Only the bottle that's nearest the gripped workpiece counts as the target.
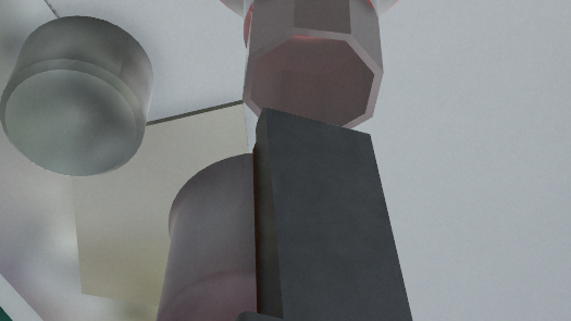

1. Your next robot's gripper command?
Shift the gripped workpiece 5.3 mm right and 4.2 mm towards the camera. Then push it straight on.
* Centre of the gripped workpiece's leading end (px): (273, 234)
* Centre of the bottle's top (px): (310, 86)
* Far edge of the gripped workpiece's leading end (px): (272, 307)
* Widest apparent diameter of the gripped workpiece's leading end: 214 px
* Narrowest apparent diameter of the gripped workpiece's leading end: 154 px
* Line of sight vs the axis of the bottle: 35 deg
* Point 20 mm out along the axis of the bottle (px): (310, 161)
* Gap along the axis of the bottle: 32.4 mm
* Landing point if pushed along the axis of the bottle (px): (279, 105)
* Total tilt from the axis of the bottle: 1 deg
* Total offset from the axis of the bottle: 6.8 mm
